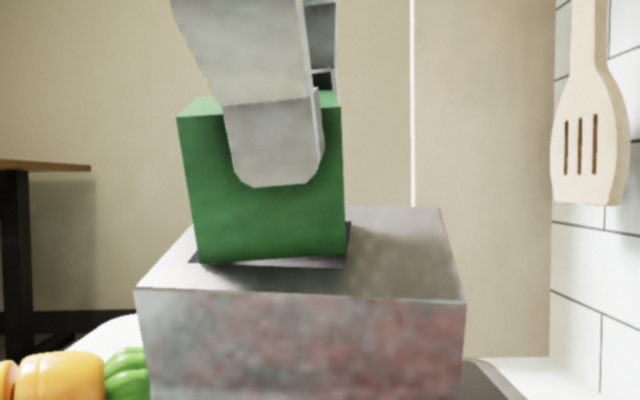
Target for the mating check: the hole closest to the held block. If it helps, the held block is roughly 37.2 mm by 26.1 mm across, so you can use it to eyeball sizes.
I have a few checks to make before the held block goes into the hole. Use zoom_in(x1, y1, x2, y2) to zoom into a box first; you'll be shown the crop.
zoom_in(130, 90, 430, 390)
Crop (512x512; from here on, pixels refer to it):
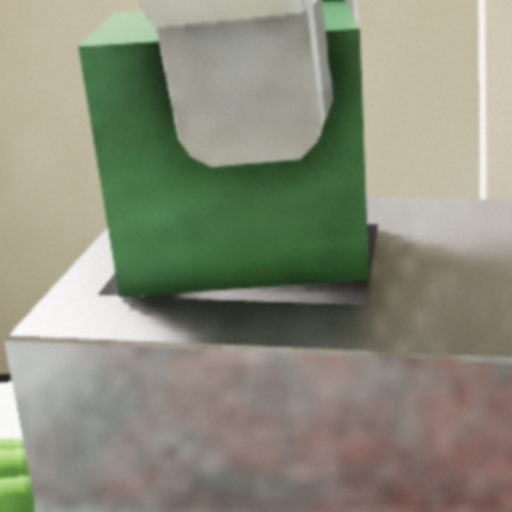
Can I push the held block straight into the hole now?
No. Turn the held block 10° clockwise, as seen from its tail end. Then guide it straight in.
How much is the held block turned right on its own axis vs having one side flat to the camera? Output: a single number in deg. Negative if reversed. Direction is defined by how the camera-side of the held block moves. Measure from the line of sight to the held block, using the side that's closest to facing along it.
-4
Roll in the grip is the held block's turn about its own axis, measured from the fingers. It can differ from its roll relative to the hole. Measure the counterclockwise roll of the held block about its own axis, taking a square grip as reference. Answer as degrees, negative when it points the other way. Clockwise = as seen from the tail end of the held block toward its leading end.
+10
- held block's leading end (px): (247, 250)
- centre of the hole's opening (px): (249, 256)
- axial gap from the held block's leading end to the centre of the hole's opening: 0.0011 m
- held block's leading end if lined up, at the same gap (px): (248, 250)
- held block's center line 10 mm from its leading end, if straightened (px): (243, 193)
